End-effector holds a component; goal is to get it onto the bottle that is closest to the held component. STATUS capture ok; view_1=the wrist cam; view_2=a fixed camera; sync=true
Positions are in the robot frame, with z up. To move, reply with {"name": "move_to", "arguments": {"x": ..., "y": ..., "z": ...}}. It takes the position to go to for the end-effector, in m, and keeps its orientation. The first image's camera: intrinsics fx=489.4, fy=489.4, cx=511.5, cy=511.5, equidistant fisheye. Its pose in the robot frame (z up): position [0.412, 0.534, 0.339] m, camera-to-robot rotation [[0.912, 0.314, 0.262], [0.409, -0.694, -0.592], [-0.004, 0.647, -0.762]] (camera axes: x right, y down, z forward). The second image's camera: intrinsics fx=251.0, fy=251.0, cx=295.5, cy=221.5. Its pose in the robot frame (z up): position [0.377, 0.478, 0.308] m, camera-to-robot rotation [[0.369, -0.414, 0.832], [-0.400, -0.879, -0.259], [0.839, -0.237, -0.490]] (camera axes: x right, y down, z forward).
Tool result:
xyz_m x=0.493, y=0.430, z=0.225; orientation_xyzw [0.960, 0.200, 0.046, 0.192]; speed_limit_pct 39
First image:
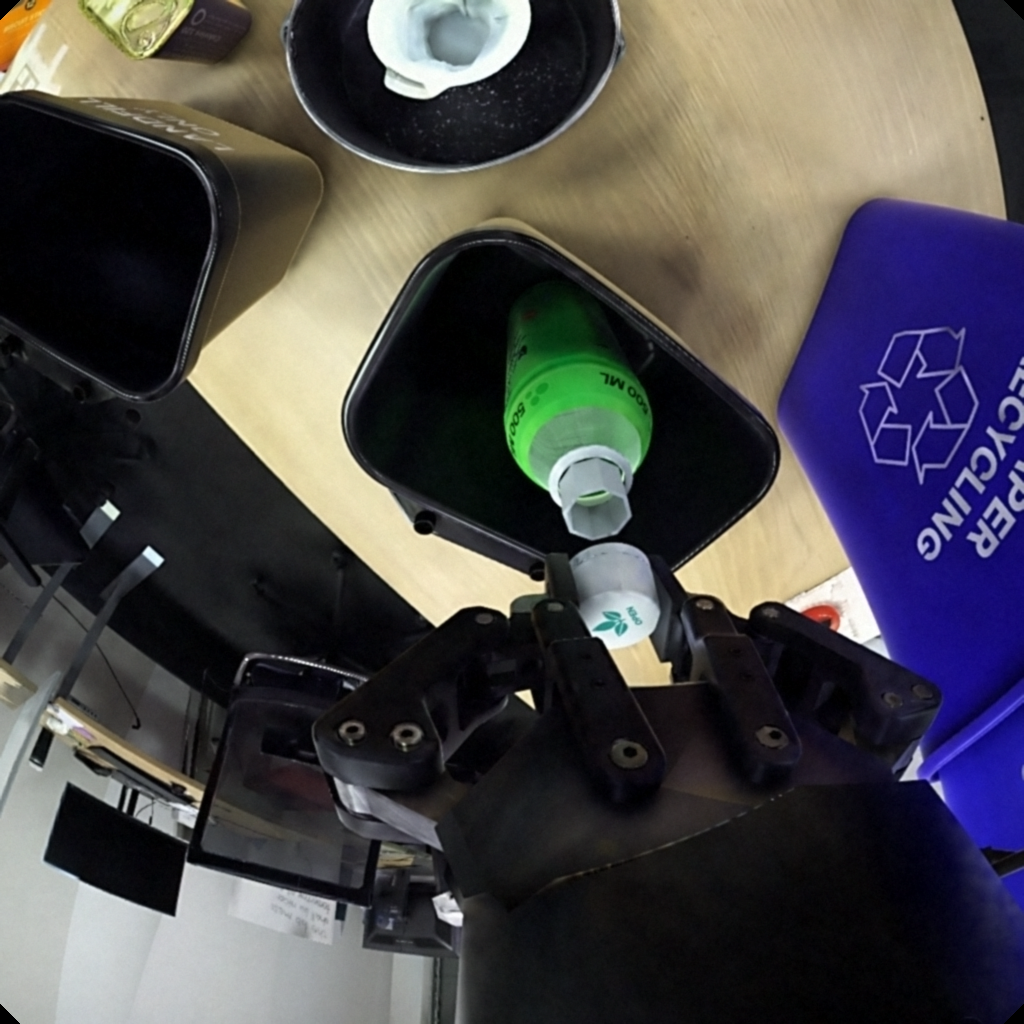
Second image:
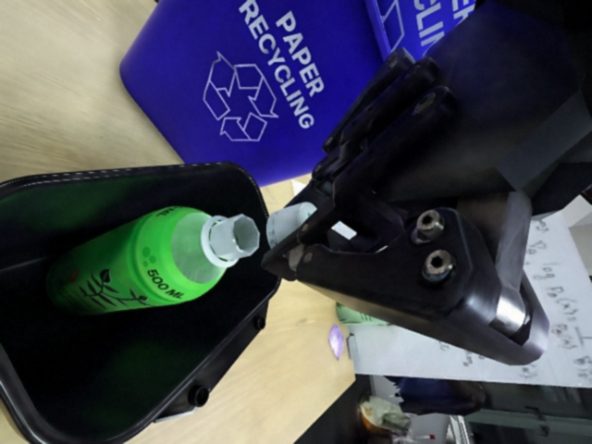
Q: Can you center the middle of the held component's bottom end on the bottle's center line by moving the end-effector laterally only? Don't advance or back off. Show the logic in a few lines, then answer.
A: Now at x=0.493, y=0.430, z=0.225
Move by x=-0.006, y=0.009, z=0.000
x: 0.493 - 0.006 = 0.487
y: 0.430 + 0.009 = 0.439
z: 0.225 + 0.000 = 0.225
Answer: {"name": "move_to", "arguments": {"x": 0.487, "y": 0.439, "z": 0.225}}
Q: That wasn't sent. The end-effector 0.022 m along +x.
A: {"name": "move_to", "arguments": {"x": 0.515, "y": 0.430, "z": 0.225}}
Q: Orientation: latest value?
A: [0.960, 0.200, 0.046, 0.192]
